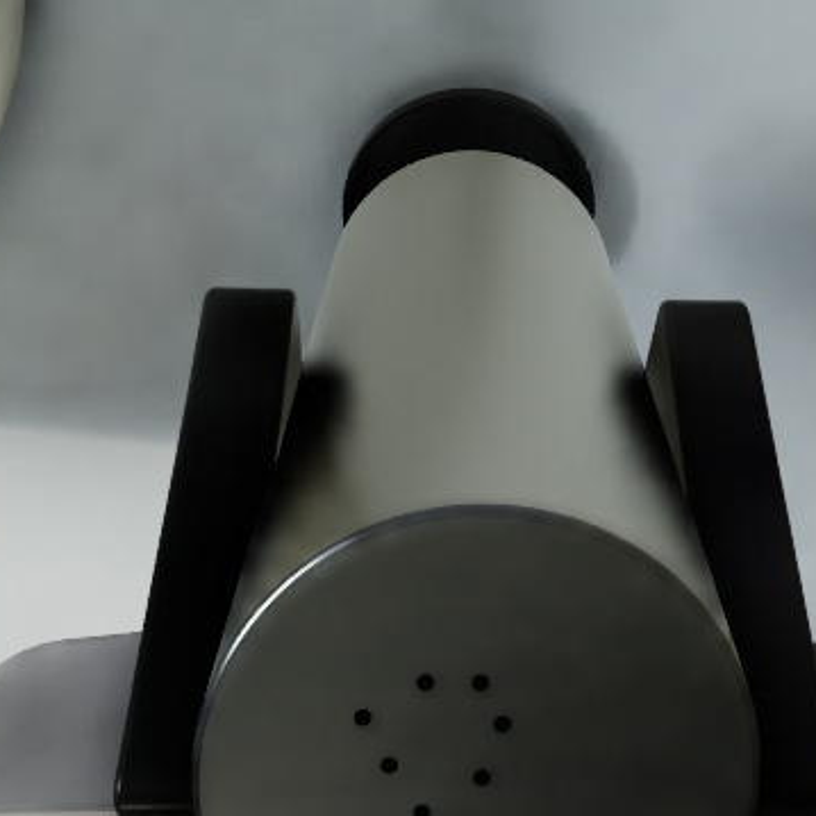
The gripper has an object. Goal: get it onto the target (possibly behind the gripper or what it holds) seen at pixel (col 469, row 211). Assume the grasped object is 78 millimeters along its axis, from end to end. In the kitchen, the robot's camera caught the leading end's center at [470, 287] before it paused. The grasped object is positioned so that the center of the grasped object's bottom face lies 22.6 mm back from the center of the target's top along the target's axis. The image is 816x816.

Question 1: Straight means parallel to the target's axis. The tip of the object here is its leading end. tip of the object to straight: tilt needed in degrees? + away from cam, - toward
-12°

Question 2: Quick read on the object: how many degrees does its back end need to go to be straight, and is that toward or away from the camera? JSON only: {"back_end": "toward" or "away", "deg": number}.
{"back_end": "away", "deg": 12}

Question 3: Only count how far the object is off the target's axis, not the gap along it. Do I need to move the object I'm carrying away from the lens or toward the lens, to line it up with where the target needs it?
I need to move it away from the lens.

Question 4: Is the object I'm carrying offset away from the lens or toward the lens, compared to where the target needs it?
It's offset toward the lens.
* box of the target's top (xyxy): [342, 96, 594, 320]
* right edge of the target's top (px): [596, 209]
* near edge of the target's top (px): [468, 94]
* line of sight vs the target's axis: 29 deg
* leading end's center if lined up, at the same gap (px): [469, 310]
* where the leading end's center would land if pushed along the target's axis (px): [469, 191]
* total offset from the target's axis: 2.9 mm
